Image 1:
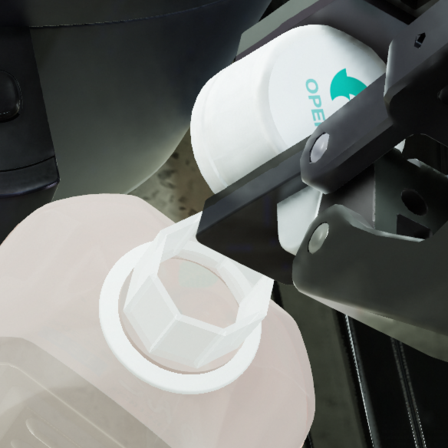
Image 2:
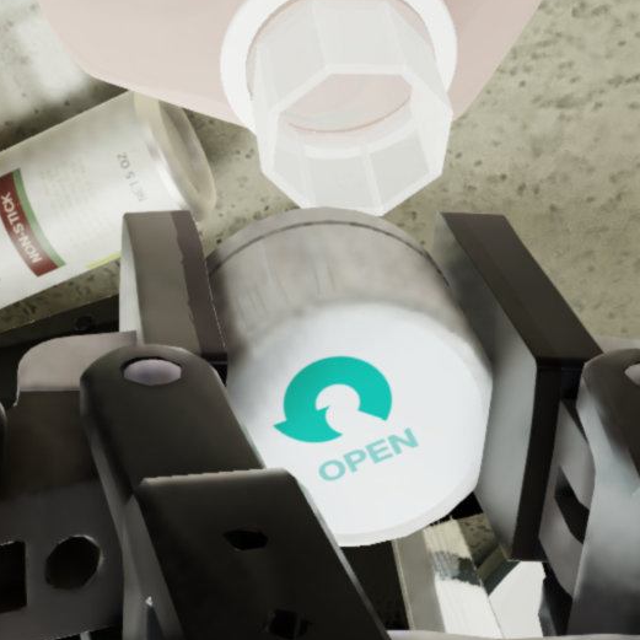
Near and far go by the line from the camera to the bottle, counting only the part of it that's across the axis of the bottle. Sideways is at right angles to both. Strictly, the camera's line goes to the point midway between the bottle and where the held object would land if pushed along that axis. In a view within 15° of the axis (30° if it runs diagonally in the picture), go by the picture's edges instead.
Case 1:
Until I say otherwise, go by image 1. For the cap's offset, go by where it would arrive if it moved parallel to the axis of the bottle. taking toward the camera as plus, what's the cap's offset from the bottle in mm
-7.1 mm
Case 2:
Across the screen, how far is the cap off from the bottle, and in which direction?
6.7 mm to the left
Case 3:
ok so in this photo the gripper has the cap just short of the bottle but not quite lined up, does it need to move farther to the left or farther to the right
farther to the right
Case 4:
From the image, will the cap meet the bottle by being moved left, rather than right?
No
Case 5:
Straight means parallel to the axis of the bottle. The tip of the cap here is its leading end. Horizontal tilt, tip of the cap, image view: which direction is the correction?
Right
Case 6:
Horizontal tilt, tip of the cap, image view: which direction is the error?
Left
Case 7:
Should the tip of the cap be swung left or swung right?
It should be swung right.
